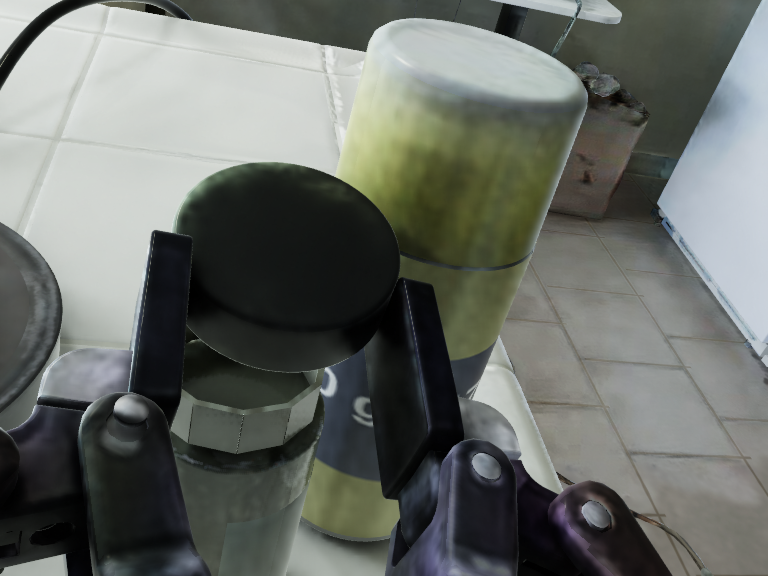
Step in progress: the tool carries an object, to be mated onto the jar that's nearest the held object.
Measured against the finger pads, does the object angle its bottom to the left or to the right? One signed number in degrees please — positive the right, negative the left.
+8
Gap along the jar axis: 17.6 mm
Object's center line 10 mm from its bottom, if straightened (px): (287, 244)

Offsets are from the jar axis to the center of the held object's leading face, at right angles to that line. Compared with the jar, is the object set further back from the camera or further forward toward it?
Further back

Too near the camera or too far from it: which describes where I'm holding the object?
Too far from it.
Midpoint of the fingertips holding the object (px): (283, 286)
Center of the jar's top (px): (240, 349)
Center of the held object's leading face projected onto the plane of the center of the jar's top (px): (267, 349)
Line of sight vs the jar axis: 49°
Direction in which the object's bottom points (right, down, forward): [-0.23, 0.63, 0.74]
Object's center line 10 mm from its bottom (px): (286, 252)
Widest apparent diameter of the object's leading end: 218 px
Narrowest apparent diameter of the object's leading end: 162 px

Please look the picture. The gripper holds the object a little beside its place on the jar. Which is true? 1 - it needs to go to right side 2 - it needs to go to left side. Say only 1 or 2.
2

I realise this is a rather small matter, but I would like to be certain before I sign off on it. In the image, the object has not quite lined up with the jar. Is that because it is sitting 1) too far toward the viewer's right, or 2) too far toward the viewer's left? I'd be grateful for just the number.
1
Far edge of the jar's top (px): (251, 297)
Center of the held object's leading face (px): (279, 284)

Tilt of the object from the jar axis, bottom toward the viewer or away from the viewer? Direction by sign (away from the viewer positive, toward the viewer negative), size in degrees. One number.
+14

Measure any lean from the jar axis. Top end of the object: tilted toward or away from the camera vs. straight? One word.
toward
